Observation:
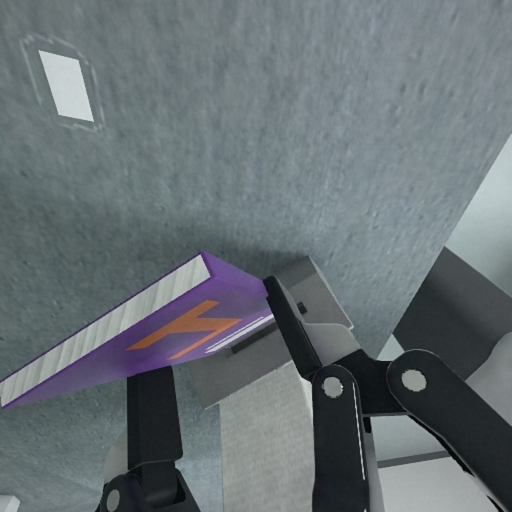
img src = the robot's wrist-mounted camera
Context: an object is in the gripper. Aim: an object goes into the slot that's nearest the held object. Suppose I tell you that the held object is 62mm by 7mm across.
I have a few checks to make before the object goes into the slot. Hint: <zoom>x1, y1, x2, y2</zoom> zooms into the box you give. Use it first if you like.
<zoom>90, 170, 400, 480</zoom>
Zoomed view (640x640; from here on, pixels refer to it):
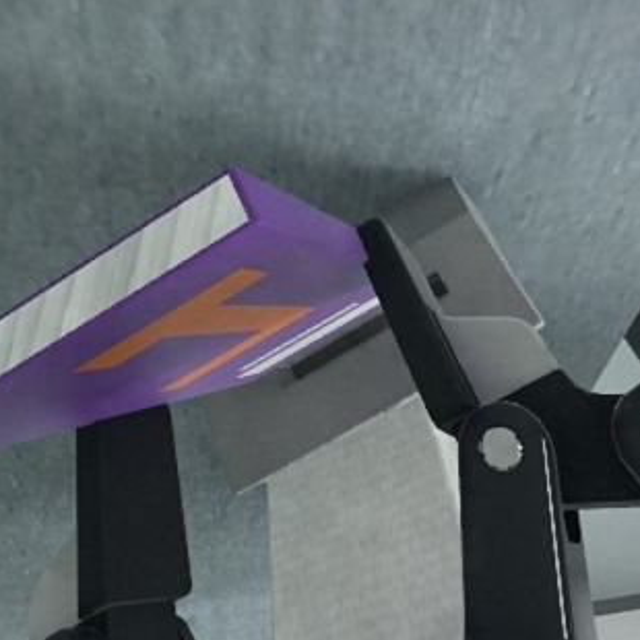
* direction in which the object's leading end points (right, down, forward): [0.29, 0.23, 0.93]

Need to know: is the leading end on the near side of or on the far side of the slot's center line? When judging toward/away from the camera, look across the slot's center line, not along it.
far side

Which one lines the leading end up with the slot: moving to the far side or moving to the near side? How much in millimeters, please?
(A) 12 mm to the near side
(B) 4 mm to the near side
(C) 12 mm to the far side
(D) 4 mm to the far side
B

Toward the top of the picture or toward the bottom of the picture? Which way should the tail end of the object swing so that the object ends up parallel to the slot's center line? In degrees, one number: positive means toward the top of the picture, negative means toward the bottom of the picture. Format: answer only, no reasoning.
4

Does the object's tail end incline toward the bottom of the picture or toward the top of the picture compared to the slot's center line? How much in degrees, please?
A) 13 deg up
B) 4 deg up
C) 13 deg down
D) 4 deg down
D
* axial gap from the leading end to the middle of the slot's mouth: 15 mm
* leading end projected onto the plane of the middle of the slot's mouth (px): (348, 324)
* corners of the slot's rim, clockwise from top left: (272, 367), (436, 270), (449, 292), (282, 389)
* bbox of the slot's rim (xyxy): [272, 270, 449, 389]

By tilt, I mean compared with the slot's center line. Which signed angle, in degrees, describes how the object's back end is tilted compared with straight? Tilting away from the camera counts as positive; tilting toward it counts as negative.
-2°

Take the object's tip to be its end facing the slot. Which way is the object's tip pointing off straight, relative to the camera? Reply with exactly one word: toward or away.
away
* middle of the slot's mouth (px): (358, 330)
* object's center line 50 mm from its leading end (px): (260, 325)
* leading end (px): (333, 321)
